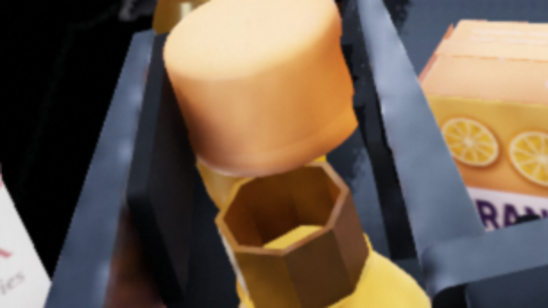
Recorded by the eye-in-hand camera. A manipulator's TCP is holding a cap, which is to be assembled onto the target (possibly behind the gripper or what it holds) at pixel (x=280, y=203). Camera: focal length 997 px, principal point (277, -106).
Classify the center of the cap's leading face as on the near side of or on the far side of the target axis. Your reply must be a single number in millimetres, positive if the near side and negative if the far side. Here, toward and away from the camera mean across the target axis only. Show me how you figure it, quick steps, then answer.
Leading end at (278, 117), target at (280, 203)
Gap along the axis ≈ 21.3 mm
Pushed straight on, it lands at (310, 212)
Its miss has a component of 18.7 px to the near side
Scale that way ≈ 3.59 px/mm
Offset = 18.7 / 3.59 = 5.2 mm
Answer: +5.2

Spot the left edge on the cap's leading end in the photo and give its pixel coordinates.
(192, 147)

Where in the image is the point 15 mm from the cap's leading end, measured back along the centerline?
(254, 43)

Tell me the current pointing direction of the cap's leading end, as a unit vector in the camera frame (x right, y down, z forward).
[0.27, 0.90, 0.35]
